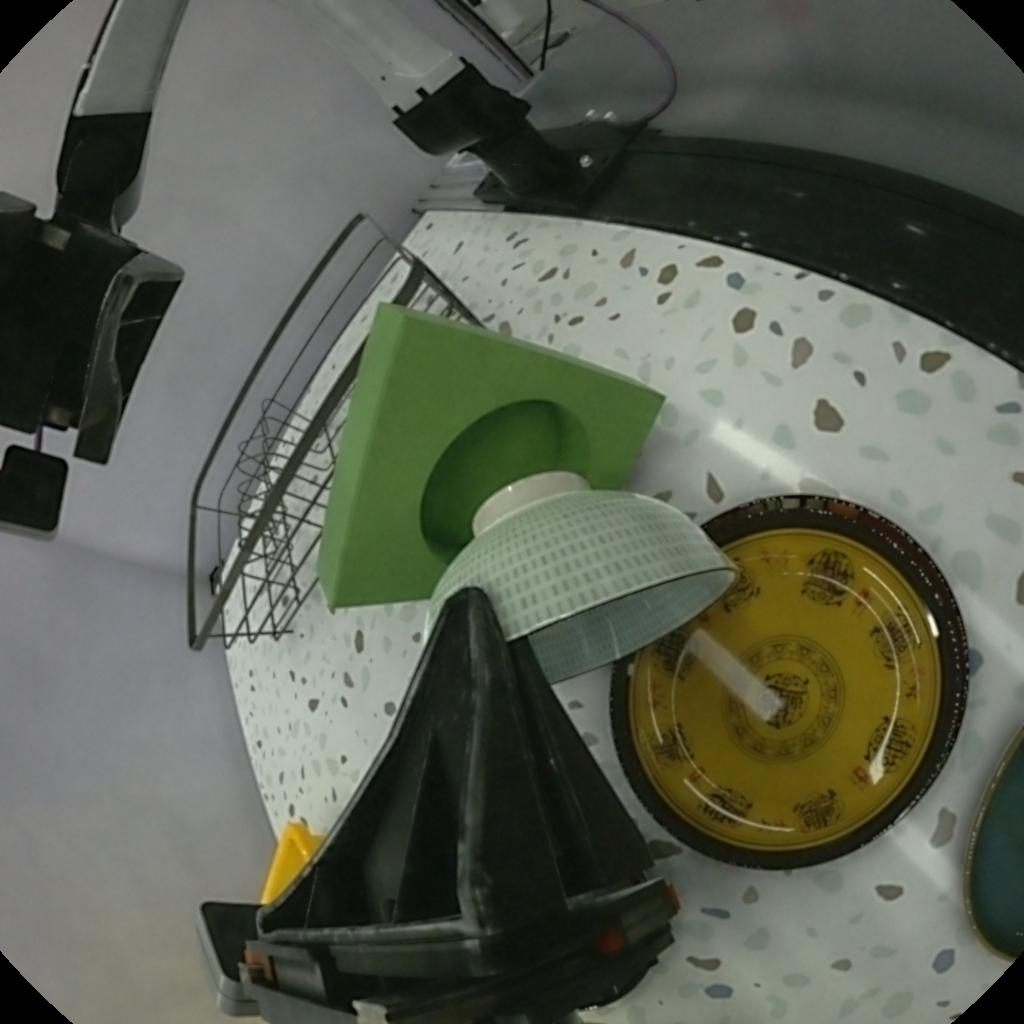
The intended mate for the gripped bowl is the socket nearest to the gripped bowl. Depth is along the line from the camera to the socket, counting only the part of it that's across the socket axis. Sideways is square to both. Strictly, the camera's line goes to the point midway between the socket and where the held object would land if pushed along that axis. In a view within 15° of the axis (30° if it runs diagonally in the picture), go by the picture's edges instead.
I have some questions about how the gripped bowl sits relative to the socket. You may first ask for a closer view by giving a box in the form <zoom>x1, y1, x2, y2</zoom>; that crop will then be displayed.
<zoom>320, 300, 740, 720</zoom>
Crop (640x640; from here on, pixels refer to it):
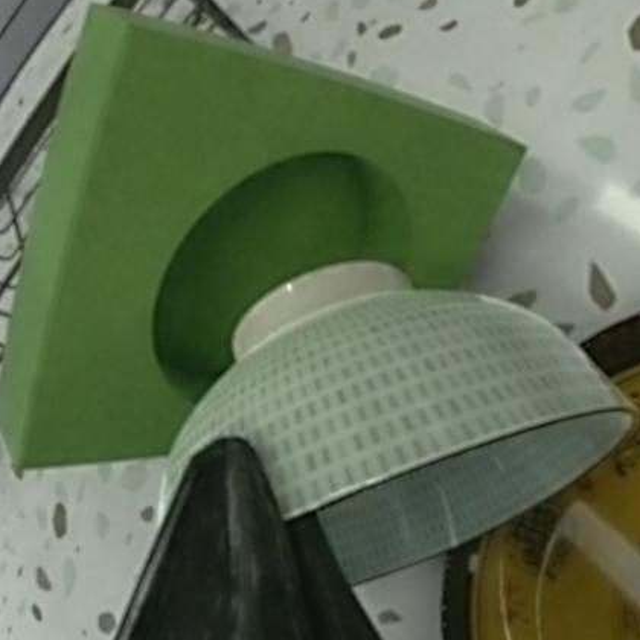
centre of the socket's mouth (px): (293, 293)
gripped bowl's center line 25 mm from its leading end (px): (357, 405)
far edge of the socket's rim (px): (356, 354)
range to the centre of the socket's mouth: 18.9 cm
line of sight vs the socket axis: 48 deg
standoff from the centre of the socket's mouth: 13.6 mm
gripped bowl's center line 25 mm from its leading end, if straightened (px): (382, 377)
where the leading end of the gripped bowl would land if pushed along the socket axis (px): (294, 291)
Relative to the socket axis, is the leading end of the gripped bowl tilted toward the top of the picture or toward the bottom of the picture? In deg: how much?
21 deg up
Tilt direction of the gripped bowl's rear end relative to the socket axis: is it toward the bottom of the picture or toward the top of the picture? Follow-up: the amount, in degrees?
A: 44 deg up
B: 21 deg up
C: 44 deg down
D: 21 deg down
D
